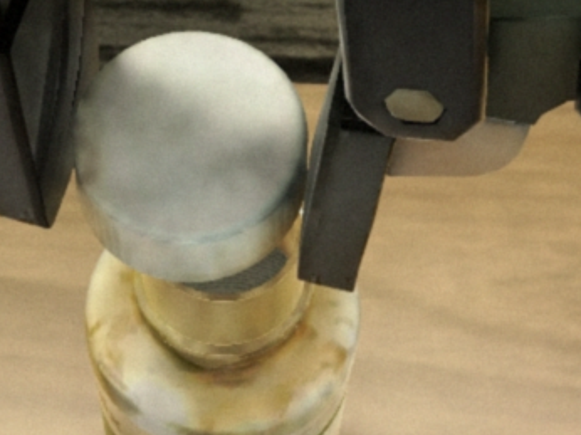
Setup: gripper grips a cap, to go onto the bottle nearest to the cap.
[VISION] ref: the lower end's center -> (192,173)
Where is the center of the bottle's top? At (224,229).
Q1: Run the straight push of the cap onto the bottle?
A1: No. Tilt the cap's tail end 11.5 degrees away from the camera, pivoting on its lower end. Move the cap 0.004 m right and 0.006 m away from the camera. Then slide it straight on.
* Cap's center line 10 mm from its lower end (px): (190,138)
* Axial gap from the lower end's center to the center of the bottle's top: 0.022 m
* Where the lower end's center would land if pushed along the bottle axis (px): (195,268)
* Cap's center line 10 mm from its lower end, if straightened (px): (190,123)
